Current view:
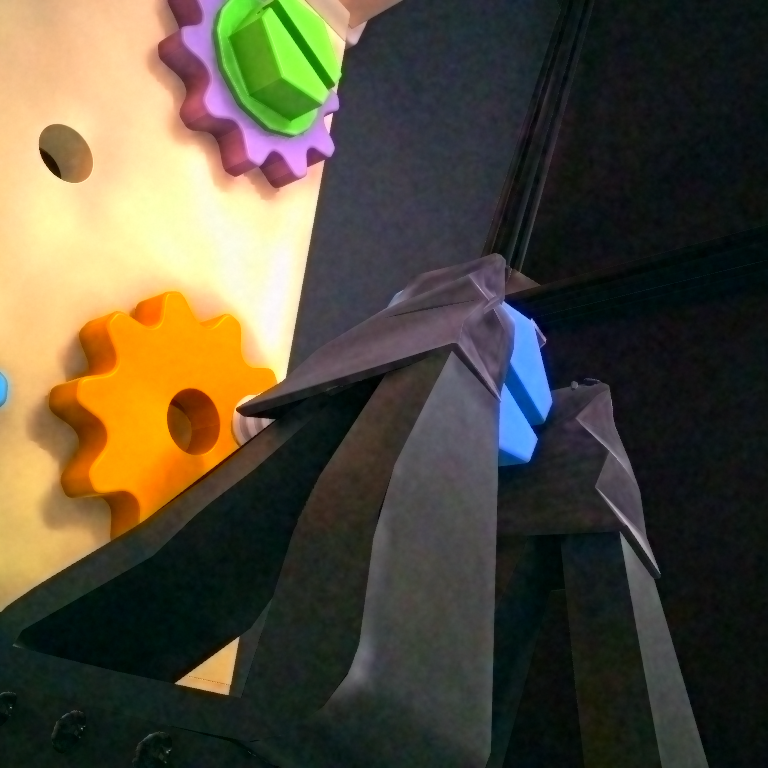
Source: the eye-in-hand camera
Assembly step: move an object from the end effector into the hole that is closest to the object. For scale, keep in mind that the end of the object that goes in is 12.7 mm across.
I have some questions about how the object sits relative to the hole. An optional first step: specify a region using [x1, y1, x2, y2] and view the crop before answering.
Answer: [120, 310, 290, 480]
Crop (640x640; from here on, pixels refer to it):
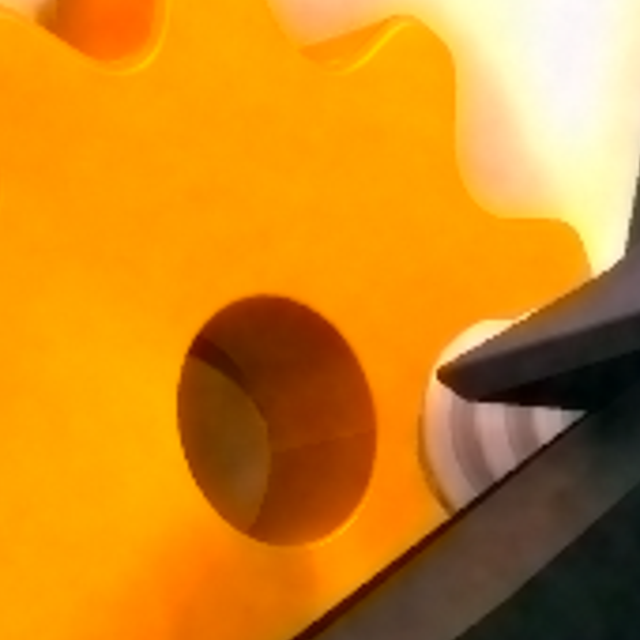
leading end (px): (484, 425)
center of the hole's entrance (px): (281, 420)
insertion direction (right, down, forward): [-0.79, 0.18, 0.59]
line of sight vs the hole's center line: 41 degrees
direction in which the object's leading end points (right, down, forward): [-0.77, 0.16, 0.62]
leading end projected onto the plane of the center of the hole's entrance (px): (328, 459)
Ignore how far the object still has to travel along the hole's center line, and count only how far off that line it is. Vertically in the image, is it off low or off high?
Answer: Low
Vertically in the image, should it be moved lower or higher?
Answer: Higher
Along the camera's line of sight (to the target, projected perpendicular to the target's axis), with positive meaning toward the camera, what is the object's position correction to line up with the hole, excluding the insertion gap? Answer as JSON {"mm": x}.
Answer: {"mm": 3}
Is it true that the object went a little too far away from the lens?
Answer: Yes
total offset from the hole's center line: 4 mm
